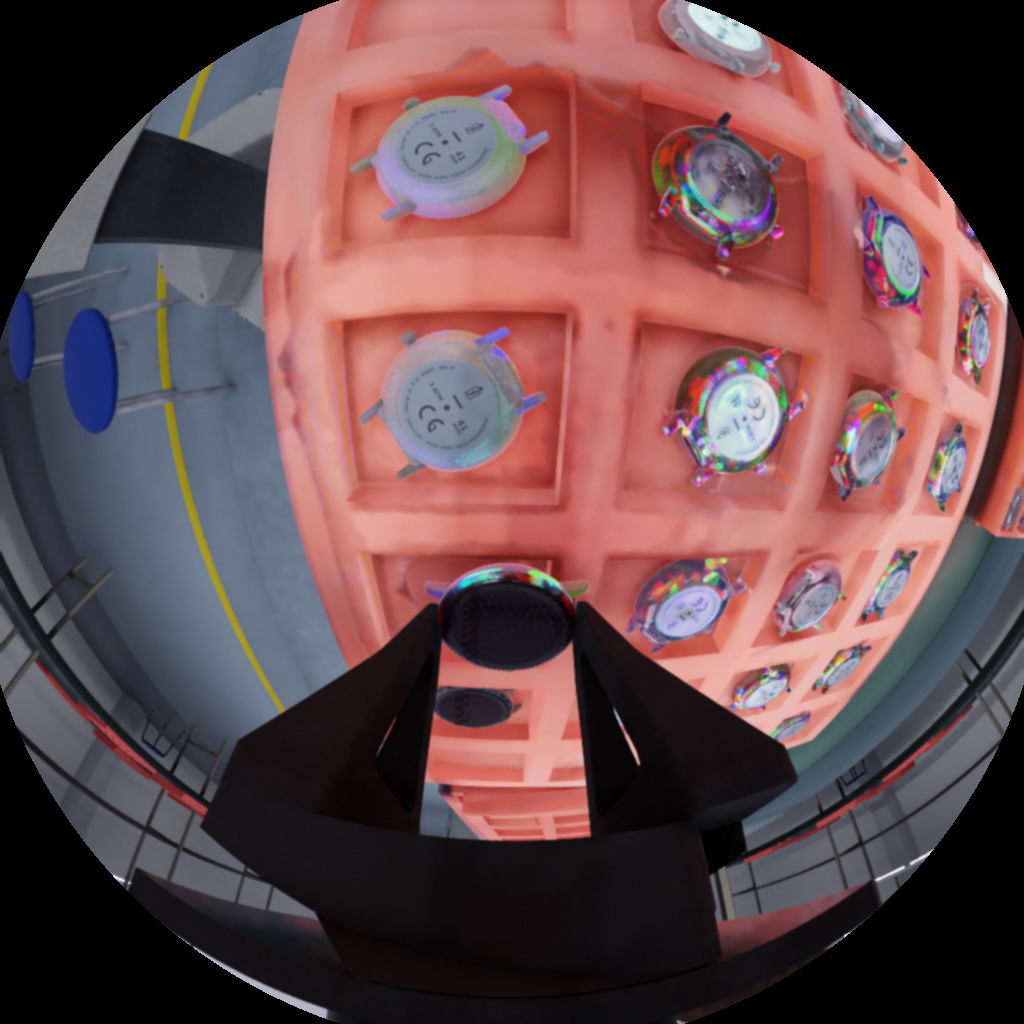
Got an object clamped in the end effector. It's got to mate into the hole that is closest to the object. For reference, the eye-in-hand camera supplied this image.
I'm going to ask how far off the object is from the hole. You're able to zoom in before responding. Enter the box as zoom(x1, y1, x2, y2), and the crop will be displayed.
zoom(250, 310, 830, 890)
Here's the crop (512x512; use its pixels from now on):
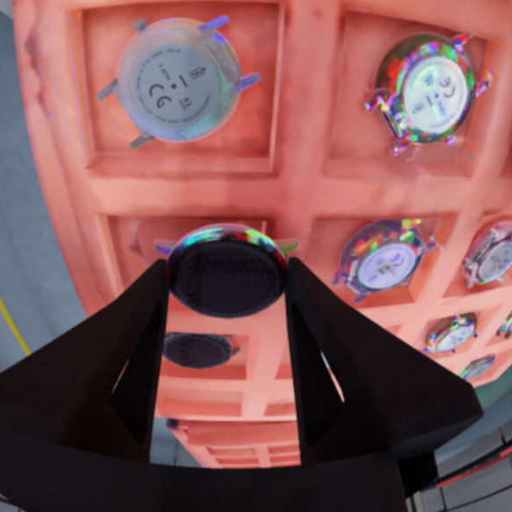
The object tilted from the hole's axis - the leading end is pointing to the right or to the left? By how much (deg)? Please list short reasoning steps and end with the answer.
Leading end at (227, 262)
10 mm back along its center line: (226, 281)
If it were straight, that would be at (226, 281)
The difference has a component of 0.1 px to the left
At about 2.92 px/mm, that's 0.1 / 2.92 = 0.0 mm
Its rear end leans asin(0.0 / 10) = 0° that way
So: 0°
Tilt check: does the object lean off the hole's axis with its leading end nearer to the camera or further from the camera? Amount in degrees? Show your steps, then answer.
Leading end at (227, 262)
10 mm back along its center line: (226, 281)
If it were straight, that would be at (226, 281)
The difference has a component of 0.3 px nearer to the camera
At about 2.0 px/mm, that's 0.3 / 2.0 = 0.2 mm
Its rear end leans asin(0.2 / 10) = 1° that way, so its leading end points further from the camera
So: Further, 1°
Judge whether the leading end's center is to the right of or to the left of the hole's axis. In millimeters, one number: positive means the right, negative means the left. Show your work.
Leading end at (227, 262), hole at (180, 270)
Gap along the axis ≈ 10.9 mm
Pushed straight in, it lands at (228, 243)
Its miss has a component of 43.5 px to the right
Scale that way ≈ 2.46 px/mm
Offset = 43.5 / 2.46 = 17.7 mm
So: 17.7
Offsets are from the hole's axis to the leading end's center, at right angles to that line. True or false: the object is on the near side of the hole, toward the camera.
True
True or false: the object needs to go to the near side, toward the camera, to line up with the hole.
False
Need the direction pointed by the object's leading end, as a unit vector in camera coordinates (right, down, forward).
[0.02, -0.46, 0.89]
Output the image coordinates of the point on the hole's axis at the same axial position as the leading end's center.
(177, 289)
